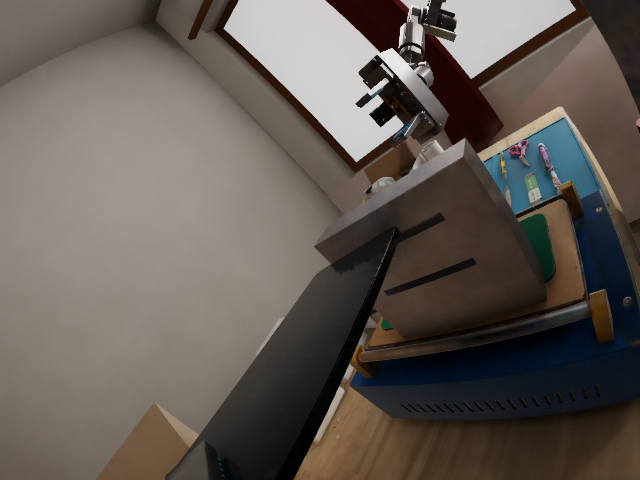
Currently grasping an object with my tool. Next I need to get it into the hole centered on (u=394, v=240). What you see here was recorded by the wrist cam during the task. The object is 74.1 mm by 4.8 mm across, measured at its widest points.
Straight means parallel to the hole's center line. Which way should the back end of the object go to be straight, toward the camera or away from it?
Away from the camera, by 11°.

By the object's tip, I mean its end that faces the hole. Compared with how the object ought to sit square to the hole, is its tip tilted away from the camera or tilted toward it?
Away from the camera

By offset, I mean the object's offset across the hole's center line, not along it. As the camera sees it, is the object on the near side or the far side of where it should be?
the far side

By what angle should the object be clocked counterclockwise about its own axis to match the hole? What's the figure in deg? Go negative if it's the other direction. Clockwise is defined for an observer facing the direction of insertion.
-1
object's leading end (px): [355, 252]
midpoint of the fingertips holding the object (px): [208, 477]
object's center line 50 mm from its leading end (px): [327, 300]
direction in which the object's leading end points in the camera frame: [0.38, -0.48, 0.79]
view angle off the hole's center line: 41°
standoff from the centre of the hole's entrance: 8.3 mm
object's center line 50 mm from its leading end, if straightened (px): [323, 310]
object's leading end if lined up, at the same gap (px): [390, 248]
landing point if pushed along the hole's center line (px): [360, 245]
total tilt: 11°
